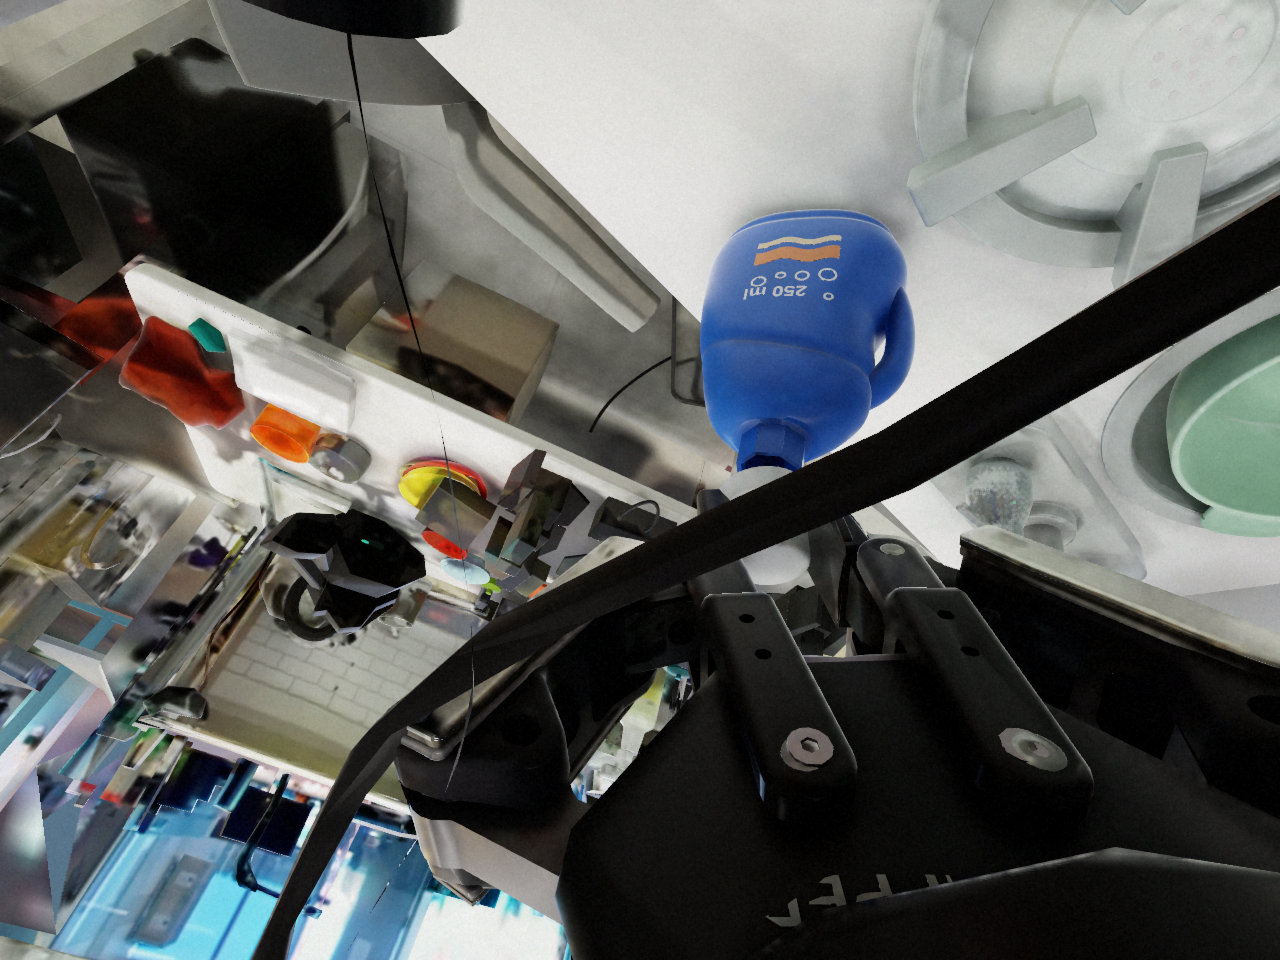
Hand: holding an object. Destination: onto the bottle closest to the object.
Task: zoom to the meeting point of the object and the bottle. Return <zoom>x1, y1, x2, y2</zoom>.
<zoom>630, 390, 870, 630</zoom>
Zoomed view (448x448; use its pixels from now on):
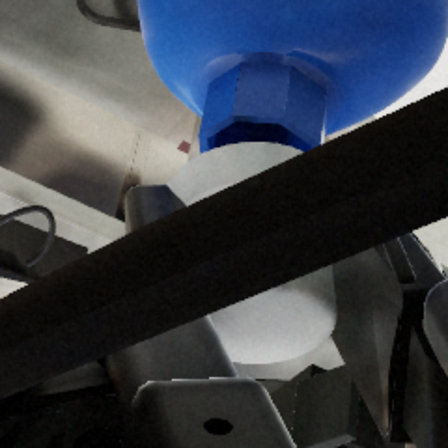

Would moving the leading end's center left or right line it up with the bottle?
Right

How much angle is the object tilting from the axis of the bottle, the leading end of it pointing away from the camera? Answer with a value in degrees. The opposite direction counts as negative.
4

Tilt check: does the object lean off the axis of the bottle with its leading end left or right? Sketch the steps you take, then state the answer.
Leading end at (246, 196)
20 mm back along its center line: (264, 308)
If it were straight, that would be at (227, 310)
The difference has a component of 36.2 px right
At about 7.42 px/mm, that's 36.2 / 7.42 = 4.9 mm
Its rear end leans asin(4.9 / 20) = 14° that way, so its leading end points left
=> Left

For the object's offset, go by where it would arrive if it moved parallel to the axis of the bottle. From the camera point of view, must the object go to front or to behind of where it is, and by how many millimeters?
To behind, 4.0 mm

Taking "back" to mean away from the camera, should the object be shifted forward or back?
back

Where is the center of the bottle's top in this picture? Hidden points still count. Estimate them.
(259, 155)

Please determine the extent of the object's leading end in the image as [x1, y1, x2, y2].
[162, 138, 331, 247]

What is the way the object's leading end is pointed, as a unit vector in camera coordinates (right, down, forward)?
[0.00, -0.76, 0.65]

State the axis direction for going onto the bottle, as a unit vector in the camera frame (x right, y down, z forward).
[0.24, -0.78, 0.58]

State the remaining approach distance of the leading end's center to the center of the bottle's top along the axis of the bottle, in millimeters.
11.2 mm
